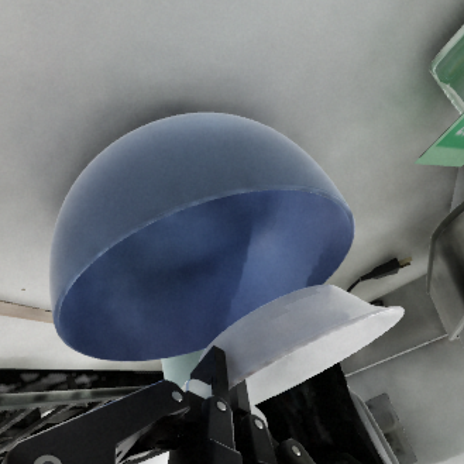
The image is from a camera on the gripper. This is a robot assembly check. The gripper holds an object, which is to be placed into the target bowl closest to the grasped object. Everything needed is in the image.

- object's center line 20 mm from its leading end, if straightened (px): (278, 359)
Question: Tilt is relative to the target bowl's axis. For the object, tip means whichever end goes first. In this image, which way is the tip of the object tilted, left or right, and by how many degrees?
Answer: Left, 6 degrees
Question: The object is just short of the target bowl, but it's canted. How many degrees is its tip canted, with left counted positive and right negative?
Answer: +6°
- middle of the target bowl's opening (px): (211, 302)
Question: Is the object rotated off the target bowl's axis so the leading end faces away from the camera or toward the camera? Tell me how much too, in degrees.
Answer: 0°
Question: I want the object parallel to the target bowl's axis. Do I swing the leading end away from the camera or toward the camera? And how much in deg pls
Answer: 0°
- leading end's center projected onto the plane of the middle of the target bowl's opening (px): (253, 299)
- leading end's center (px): (266, 330)
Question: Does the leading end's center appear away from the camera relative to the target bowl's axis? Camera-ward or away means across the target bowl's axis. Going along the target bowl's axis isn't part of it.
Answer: yes
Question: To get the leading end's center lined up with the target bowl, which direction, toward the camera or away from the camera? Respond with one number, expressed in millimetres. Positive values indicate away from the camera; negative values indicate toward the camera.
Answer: -21.3
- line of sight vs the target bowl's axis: 66°
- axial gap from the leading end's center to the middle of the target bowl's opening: 22.5 mm
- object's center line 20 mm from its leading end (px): (281, 357)
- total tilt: 6°
